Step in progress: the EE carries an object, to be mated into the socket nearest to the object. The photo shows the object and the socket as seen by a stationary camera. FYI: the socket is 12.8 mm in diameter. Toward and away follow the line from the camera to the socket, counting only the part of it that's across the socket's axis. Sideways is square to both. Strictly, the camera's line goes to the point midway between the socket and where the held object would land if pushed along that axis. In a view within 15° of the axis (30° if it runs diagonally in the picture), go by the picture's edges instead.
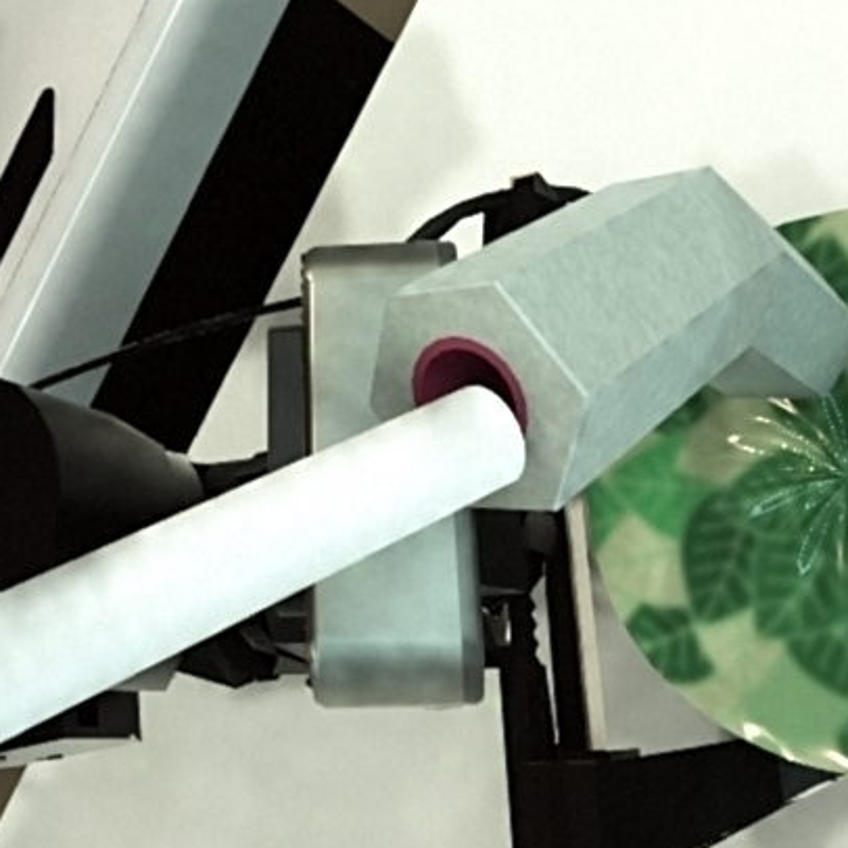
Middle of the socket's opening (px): (467, 401)
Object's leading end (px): (488, 435)
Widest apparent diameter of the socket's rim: 113 px
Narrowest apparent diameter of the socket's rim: 84 px
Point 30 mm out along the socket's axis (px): (293, 515)
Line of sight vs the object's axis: 55°
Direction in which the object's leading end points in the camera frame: [0.81, -0.30, 0.50]
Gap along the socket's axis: 0.0039 m
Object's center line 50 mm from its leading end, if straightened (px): (142, 678)
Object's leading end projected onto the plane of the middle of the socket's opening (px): (507, 421)

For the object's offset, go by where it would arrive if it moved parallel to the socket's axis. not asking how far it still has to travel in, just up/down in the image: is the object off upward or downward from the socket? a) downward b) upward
a

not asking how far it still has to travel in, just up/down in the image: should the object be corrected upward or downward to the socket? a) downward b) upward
b

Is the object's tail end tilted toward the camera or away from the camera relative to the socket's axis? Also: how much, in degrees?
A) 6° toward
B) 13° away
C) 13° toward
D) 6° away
B

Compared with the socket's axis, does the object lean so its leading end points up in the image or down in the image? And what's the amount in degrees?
Down, 8°

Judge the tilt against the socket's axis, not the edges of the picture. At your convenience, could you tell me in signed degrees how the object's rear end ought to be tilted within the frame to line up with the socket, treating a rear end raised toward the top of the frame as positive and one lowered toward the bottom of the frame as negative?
-8°

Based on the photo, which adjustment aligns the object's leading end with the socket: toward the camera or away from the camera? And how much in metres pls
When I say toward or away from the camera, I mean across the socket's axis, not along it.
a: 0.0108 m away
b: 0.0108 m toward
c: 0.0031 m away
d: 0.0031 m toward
c

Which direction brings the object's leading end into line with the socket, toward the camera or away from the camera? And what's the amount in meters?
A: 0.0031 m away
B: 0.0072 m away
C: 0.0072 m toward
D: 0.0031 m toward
A
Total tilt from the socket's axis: 15°
